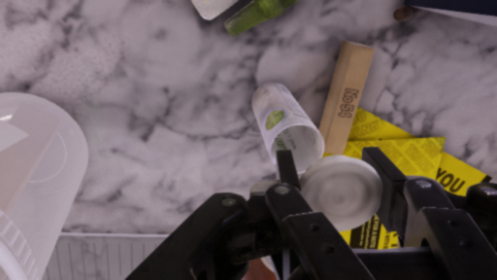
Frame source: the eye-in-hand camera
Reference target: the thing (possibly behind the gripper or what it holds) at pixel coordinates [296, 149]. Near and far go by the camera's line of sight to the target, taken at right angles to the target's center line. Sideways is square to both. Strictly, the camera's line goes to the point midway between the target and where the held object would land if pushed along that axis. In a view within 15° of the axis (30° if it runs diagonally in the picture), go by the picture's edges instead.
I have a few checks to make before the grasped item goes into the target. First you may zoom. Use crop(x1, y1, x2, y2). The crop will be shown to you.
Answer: crop(220, 60, 400, 240)
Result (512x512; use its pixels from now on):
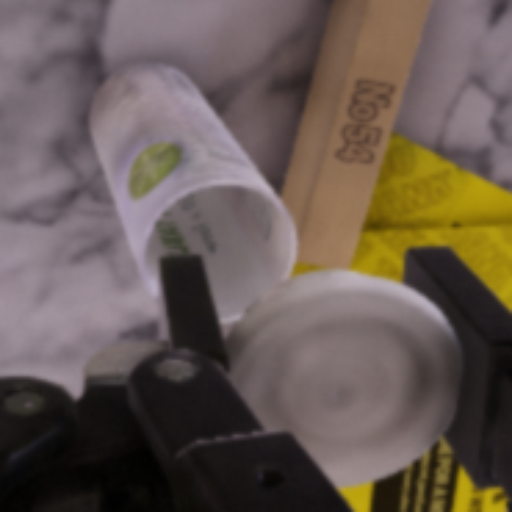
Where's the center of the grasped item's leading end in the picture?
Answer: [322, 350]
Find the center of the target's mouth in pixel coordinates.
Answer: [218, 254]
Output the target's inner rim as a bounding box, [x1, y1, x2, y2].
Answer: [144, 184, 291, 319]
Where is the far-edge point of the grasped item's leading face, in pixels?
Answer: [358, 415]
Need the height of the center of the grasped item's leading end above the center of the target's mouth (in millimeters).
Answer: 41
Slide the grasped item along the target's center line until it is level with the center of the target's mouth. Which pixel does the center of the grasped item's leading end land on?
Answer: [251, 234]
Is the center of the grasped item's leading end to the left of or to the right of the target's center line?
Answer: right
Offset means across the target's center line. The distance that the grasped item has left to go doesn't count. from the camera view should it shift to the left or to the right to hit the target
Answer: to the left
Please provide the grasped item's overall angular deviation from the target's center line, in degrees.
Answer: 6
